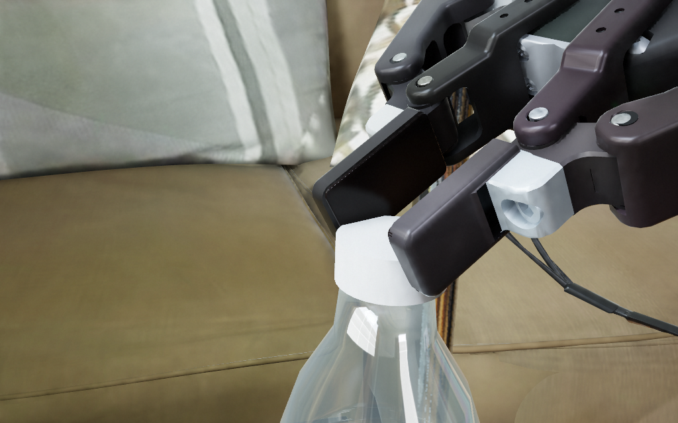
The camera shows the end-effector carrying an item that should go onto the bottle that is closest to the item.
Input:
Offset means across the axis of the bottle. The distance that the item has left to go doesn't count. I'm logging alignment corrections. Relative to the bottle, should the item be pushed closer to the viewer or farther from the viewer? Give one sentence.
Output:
It should be pushed closer to the viewer.
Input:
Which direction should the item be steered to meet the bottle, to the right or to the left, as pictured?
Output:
It should be steered to the left.
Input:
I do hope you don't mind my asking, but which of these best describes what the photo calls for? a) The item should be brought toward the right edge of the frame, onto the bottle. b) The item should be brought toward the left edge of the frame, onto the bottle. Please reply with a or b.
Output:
b
